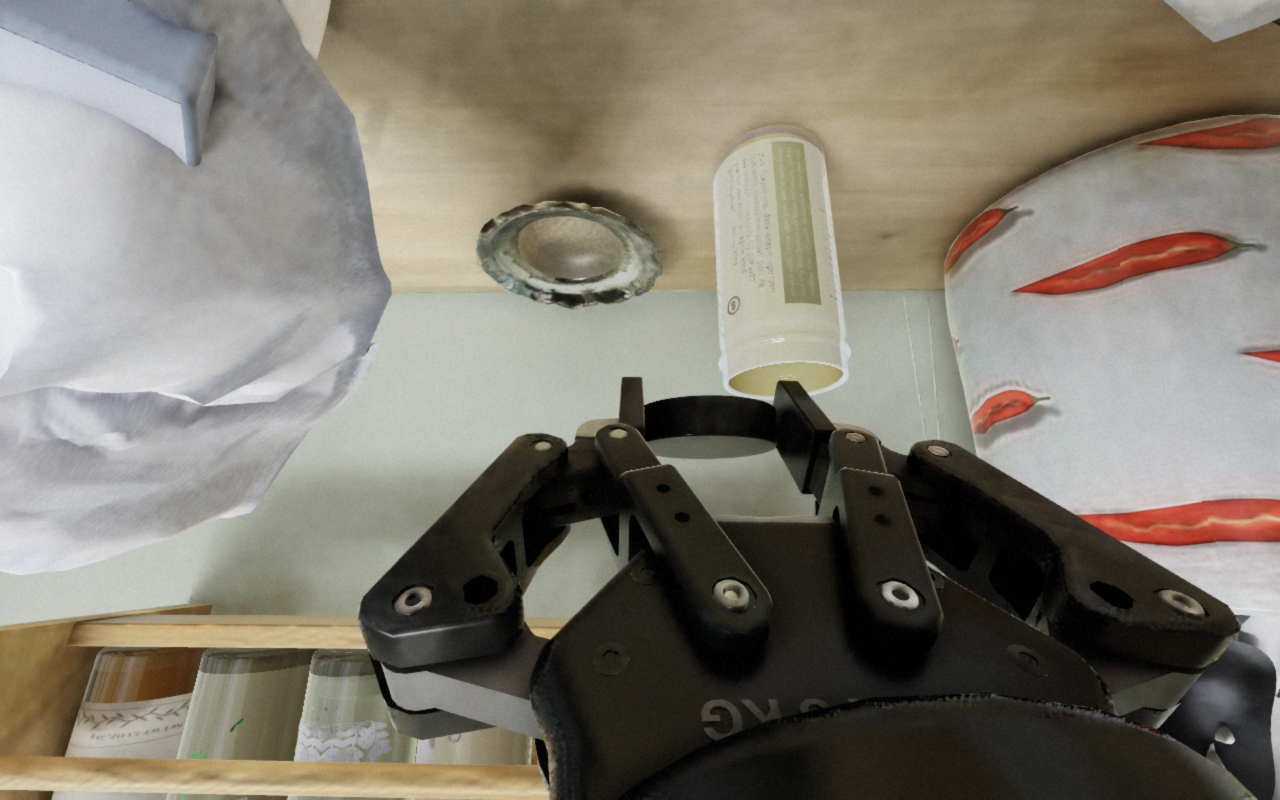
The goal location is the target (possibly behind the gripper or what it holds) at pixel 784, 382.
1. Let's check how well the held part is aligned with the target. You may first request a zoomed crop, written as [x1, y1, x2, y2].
[380, 140, 900, 660]
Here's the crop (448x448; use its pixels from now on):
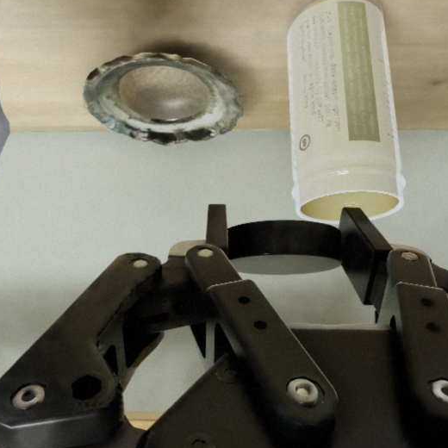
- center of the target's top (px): x=348, y=208
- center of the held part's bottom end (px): x=279, y=236
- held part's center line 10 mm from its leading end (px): x=279, y=259
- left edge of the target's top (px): x=294, y=212
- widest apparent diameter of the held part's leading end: 122 px
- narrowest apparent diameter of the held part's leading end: 29 px
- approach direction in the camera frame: [0.01, -0.96, 0.29]
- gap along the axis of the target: 13.0 mm
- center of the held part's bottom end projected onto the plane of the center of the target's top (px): x=278, y=206
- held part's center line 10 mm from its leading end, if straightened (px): x=280, y=259

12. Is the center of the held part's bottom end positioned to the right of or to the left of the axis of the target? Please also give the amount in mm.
left, 29.5 mm

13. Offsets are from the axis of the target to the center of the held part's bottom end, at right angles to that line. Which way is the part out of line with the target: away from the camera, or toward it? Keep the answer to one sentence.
It is out of line toward the camera.

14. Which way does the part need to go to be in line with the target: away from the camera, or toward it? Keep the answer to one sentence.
It needs to go away from the camera.

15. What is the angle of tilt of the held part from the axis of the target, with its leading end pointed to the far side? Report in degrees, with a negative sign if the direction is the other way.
-1
